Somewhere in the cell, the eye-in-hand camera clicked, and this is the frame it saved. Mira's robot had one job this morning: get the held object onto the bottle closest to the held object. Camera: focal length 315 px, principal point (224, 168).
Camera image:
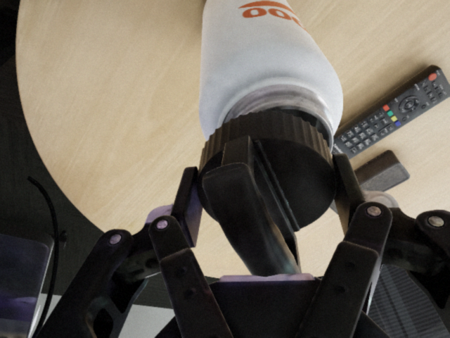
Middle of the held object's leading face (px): (264, 165)
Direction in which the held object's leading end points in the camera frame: [0.06, -0.67, 0.74]
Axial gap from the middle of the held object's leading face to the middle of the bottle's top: 6.3 mm
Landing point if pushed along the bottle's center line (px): (262, 158)
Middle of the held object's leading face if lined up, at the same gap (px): (282, 159)

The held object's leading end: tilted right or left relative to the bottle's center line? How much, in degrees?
Right, 6°

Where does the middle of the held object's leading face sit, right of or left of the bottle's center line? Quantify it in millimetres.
Left, 10.2 mm

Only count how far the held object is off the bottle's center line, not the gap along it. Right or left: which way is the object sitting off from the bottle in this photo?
left

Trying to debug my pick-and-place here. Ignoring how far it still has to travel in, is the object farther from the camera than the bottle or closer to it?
Farther

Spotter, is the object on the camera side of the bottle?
No
